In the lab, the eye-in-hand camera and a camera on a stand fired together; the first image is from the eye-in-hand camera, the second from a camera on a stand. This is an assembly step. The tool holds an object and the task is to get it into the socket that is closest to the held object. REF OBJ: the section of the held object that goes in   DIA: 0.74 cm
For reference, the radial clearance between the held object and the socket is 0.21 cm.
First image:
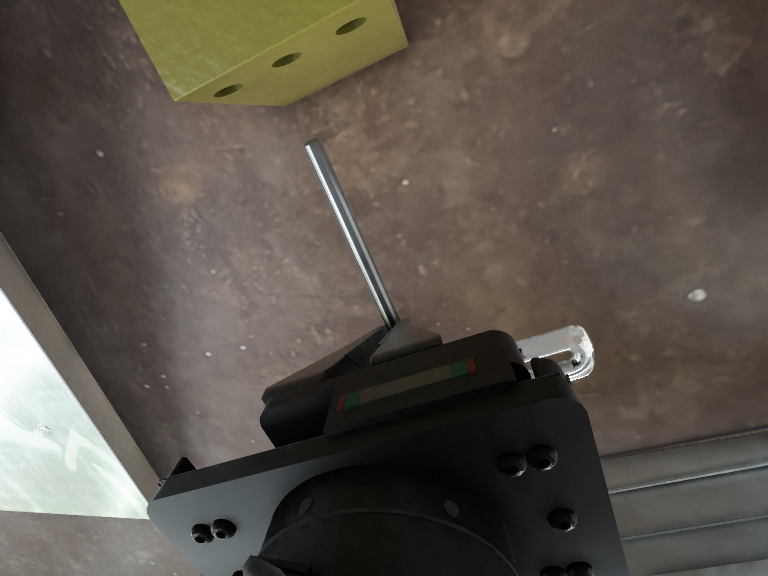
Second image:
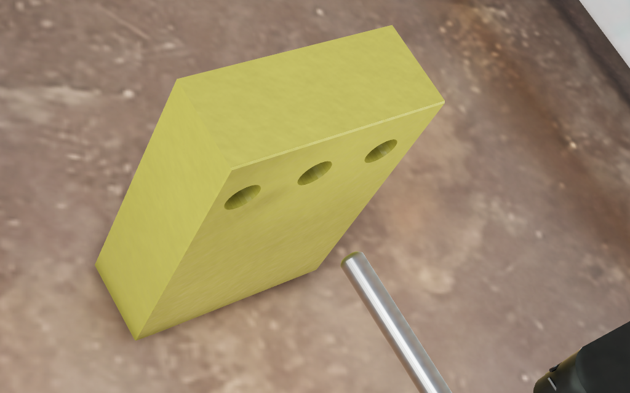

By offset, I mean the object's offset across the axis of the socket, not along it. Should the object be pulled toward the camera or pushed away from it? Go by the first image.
pulled
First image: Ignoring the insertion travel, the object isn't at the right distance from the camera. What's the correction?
Bring it closer to the camera.
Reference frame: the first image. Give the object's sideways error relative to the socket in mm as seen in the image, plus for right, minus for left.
-3.8 mm
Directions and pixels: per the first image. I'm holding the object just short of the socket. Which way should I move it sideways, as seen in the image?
Right.
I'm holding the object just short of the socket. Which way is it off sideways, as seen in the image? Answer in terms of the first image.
Left.
